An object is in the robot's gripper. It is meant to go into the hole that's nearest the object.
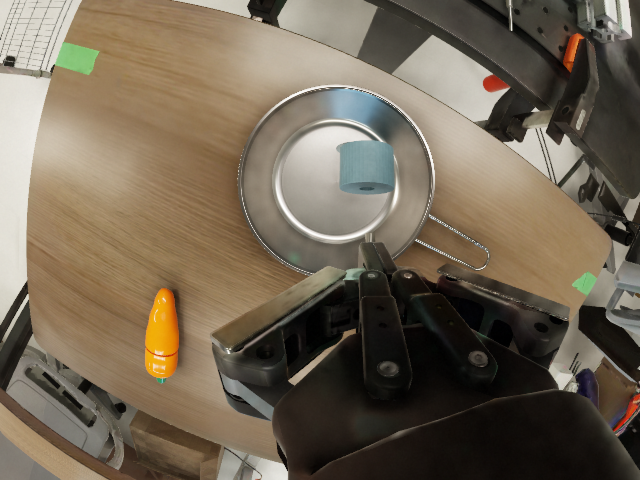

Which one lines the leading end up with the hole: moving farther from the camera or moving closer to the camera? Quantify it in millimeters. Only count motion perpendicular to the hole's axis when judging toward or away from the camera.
Unclear from this view: somewhere between 4.0 mm closer and 7.0 mm farther. I'd look again from closer, or from another side.
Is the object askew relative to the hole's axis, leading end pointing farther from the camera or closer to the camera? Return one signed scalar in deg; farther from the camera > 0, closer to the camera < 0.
2
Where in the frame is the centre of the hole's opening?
[366, 188]
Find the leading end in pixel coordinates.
[370, 233]
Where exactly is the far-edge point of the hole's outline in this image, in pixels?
[366, 190]
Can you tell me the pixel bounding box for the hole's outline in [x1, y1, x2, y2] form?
[359, 187, 374, 190]
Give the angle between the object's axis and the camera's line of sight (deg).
83°
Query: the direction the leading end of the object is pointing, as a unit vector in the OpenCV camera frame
[-0.03, -0.99, 0.10]
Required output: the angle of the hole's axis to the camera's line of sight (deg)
77°
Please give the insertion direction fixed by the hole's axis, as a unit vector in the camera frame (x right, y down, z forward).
[0.03, -1.00, 0.06]
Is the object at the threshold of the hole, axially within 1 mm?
no
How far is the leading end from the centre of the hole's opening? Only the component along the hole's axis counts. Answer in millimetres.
25.5 mm
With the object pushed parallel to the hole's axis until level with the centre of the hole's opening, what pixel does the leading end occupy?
[370, 189]
